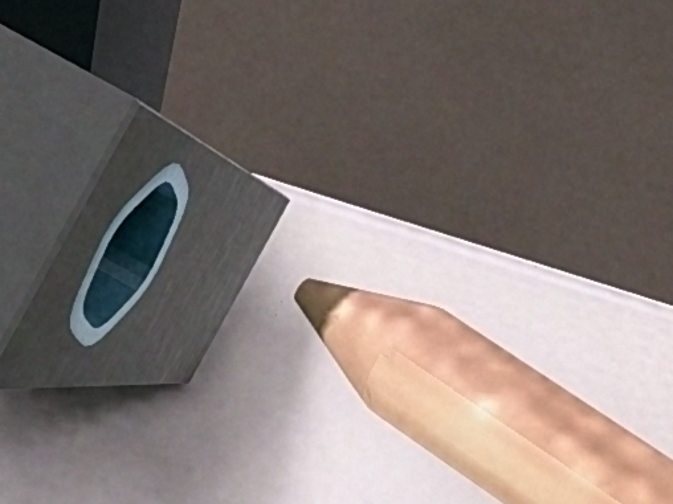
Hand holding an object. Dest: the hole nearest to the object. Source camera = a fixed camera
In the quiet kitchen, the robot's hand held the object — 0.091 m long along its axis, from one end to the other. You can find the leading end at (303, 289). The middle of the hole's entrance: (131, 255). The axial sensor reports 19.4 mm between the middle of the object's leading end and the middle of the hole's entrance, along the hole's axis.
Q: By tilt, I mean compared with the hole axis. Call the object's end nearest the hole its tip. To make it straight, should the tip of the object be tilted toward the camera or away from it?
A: The tip should be tilted 13° toward the camera.
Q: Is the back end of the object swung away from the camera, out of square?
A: No
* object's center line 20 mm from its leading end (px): (469, 402)
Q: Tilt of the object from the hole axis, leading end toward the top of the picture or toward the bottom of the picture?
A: up
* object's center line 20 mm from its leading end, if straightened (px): (485, 390)
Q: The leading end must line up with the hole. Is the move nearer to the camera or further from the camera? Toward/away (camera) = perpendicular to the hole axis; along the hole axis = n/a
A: further
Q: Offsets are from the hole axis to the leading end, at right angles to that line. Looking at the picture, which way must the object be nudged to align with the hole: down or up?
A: Down
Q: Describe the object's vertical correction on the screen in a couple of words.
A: Move it down
